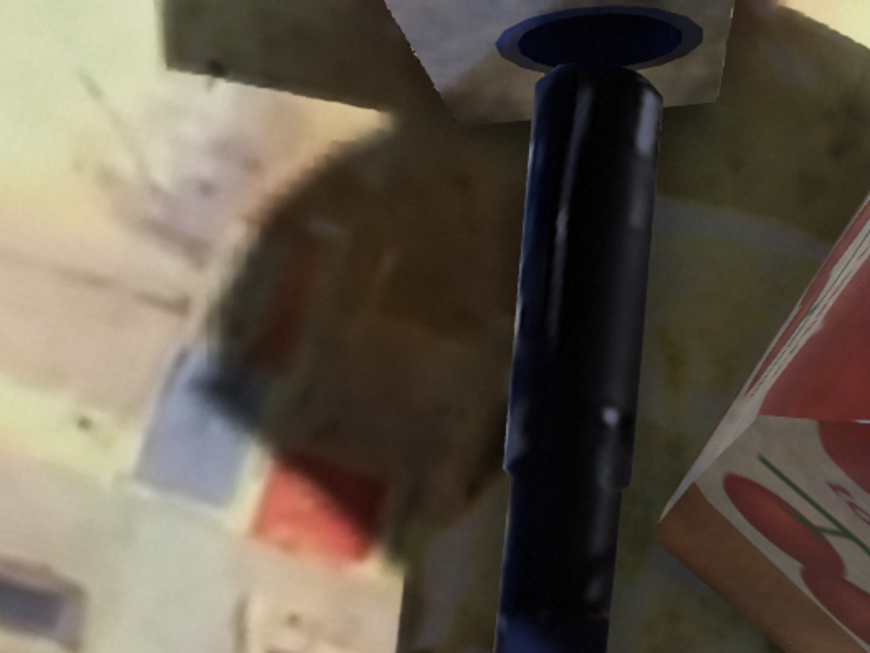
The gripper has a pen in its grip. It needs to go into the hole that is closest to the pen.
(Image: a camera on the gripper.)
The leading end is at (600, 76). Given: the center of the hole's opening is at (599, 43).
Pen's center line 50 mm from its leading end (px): (562, 469)
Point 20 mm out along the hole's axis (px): (608, 209)
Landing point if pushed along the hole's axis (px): (599, 64)
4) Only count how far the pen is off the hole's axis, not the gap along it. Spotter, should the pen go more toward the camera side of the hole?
Yes
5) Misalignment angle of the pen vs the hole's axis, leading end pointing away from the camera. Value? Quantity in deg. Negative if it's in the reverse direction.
1
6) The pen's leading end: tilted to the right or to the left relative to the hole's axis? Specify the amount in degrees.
Right, 8 degrees
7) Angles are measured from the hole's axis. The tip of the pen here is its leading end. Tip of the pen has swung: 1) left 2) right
2
